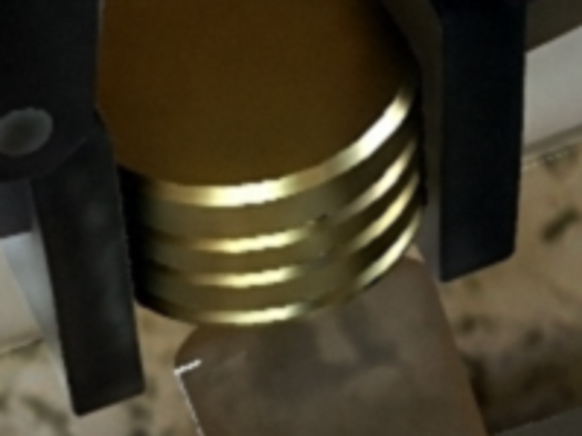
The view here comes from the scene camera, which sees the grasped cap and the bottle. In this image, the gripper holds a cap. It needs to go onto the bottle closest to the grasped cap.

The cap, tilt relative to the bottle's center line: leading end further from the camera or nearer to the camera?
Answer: Further
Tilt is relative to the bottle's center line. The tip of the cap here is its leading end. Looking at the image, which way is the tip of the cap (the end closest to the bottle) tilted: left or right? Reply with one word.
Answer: left
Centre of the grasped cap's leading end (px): (253, 197)
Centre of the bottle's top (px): (302, 318)
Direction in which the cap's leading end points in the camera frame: [0.13, 0.56, 0.82]
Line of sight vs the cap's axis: 44°
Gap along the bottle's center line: 12 mm
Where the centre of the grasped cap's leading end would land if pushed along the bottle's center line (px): (298, 318)
